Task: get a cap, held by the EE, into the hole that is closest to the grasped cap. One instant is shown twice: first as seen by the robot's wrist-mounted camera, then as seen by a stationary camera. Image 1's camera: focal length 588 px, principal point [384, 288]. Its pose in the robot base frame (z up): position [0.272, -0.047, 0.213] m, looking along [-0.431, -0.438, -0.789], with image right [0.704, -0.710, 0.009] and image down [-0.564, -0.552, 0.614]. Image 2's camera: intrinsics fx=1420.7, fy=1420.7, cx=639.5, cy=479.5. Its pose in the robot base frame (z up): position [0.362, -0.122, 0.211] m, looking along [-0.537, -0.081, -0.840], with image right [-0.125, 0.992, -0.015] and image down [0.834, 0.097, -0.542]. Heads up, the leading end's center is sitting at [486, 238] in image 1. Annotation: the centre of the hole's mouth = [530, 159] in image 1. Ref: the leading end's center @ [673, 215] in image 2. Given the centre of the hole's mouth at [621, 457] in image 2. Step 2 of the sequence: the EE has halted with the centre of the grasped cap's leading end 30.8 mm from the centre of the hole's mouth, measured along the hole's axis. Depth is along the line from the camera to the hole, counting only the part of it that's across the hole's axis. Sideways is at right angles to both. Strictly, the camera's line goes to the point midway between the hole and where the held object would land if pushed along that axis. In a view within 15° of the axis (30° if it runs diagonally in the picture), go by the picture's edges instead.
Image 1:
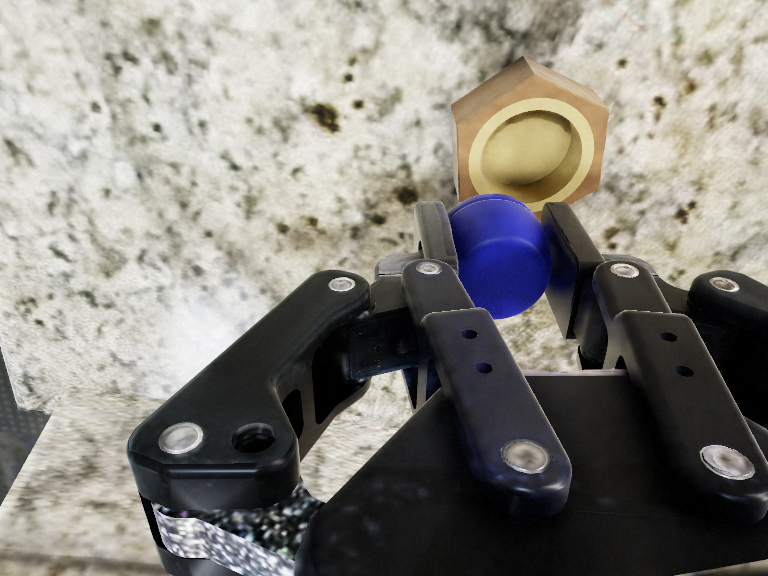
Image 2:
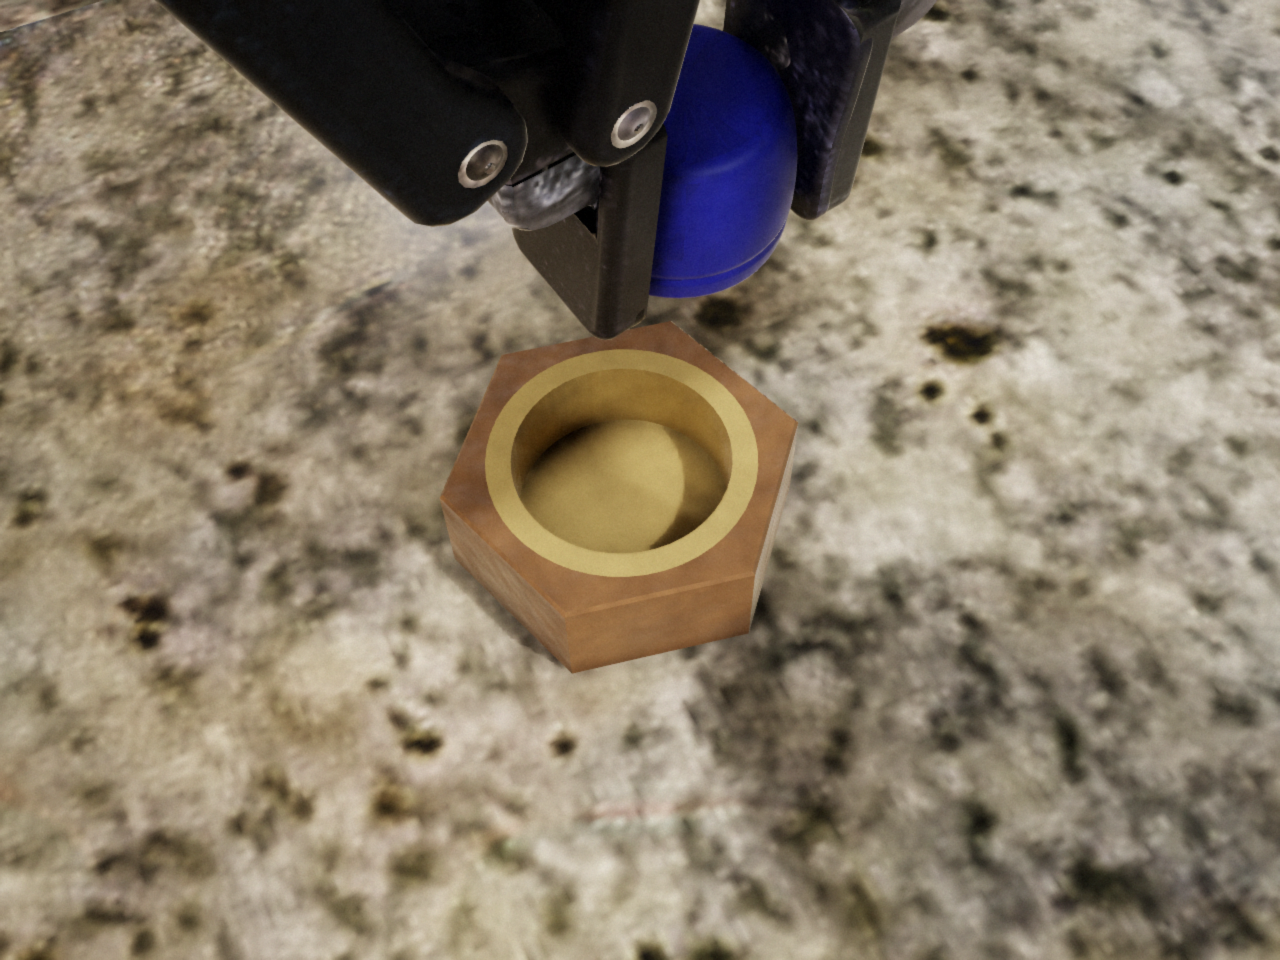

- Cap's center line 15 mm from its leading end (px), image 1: [494, 264]
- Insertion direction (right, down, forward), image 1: [-0.01, -0.61, 0.79]
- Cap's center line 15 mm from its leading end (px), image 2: [680, 138]
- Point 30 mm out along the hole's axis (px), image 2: [615, 329]
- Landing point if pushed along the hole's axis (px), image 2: [672, 354]
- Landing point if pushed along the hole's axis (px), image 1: [472, 188]
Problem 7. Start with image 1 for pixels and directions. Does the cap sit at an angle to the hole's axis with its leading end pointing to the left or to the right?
Left
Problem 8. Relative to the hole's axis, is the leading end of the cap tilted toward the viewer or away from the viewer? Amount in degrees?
4° away
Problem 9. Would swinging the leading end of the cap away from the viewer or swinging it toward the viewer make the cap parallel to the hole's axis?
Toward
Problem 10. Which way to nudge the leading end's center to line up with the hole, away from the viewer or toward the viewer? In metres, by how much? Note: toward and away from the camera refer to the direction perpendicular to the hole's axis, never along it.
0.0022 m toward
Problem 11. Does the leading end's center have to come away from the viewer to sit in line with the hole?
No
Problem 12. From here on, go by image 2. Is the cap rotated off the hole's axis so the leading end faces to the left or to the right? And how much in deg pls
3° left
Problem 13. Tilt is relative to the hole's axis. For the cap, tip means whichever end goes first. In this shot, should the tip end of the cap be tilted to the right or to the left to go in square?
It should be tilted to the right.
